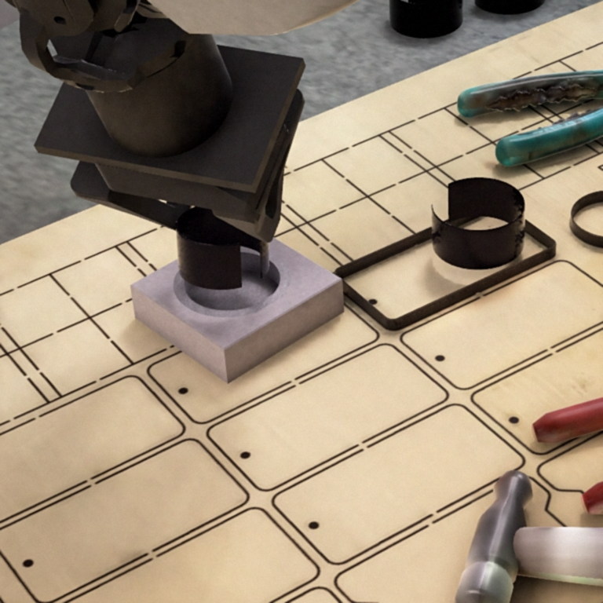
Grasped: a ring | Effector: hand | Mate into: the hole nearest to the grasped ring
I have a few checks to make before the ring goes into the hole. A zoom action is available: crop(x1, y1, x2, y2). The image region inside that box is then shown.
crop(150, 170, 330, 350)
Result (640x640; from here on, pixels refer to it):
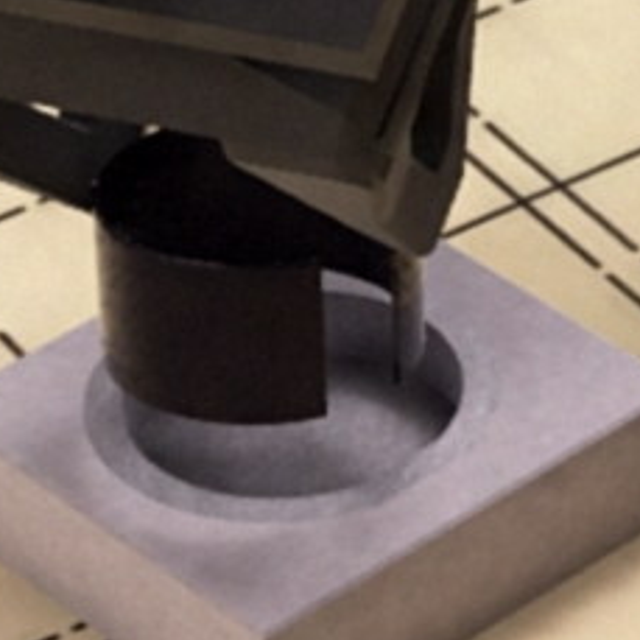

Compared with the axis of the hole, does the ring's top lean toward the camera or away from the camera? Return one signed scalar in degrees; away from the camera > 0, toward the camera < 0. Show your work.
Bottom at [262, 342]
20 mm back along its center line: [257, 211]
If it were straight, that would be at [249, 221]
The difference has a component of 9.7 px away from the camera
At about 4.36 px/mm, that's 9.7 / 4.36 = 2.2 mm
Its top leans asin(2.2 / 20) = 6° that way, so its bottom points toward the camera
Final answer: 6

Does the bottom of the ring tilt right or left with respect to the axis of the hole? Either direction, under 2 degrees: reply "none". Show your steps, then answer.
Bottom at [262, 342]
20 mm back along its center line: [257, 211]
If it were straight, that would be at [249, 221]
The difference has a component of 8.9 px right
At about 7.56 px/mm, that's 8.9 / 7.56 = 1.2 mm
Its top leans asin(1.2 / 20) = 3° that way, so its bottom points left
Final answer: Left

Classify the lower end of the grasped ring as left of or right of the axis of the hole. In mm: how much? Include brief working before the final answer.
Bottom at [262, 342], hole at [292, 392]
Gap along the axis ≈ 10.0 mm
Pushed straight in, it lands at [269, 401]
Its miss has a component of 23.7 px left
Scale that way ≈ 7.4 px/mm
Offset = 23.7 / 7.4 = 3.2 mm
Final answer: 3.2 mm left

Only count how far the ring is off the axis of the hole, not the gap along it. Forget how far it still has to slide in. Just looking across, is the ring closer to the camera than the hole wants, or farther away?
closer

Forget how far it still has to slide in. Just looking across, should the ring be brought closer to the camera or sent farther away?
farther away
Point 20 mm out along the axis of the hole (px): [279, 273]
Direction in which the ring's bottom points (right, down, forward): [0.01, 0.86, 0.52]
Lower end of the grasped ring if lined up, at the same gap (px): [285, 333]
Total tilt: 7 degrees
